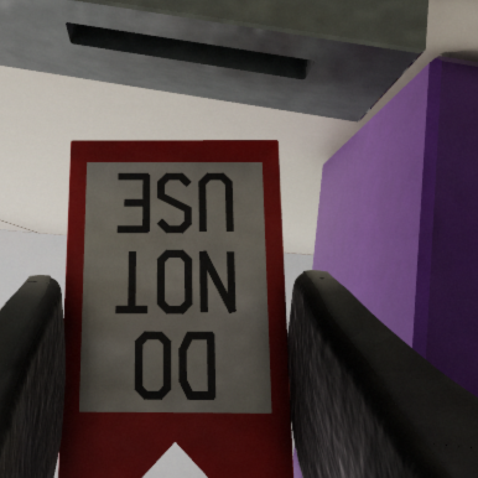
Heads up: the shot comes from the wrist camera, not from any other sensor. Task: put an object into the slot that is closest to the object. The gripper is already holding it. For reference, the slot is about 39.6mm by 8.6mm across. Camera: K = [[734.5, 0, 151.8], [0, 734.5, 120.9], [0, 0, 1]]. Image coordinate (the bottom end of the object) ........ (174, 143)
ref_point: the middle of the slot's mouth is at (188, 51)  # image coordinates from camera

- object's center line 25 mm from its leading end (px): (174, 288)
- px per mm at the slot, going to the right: 6.2
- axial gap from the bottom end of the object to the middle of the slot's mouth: 11.5 mm
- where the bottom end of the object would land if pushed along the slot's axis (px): (184, 82)
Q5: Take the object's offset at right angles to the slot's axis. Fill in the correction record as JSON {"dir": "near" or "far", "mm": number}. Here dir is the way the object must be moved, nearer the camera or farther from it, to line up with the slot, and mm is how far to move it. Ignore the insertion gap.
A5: {"dir": "near", "mm": 14.5}
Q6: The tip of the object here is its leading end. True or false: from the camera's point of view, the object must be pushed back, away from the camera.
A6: False
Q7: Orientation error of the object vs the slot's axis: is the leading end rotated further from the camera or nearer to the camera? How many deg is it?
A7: 0.4 deg nearer
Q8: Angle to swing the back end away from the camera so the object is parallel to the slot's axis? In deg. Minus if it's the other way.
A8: -0.4
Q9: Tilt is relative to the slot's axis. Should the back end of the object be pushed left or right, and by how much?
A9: Left, 9.2°
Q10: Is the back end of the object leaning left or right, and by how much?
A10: Right, 9.2°
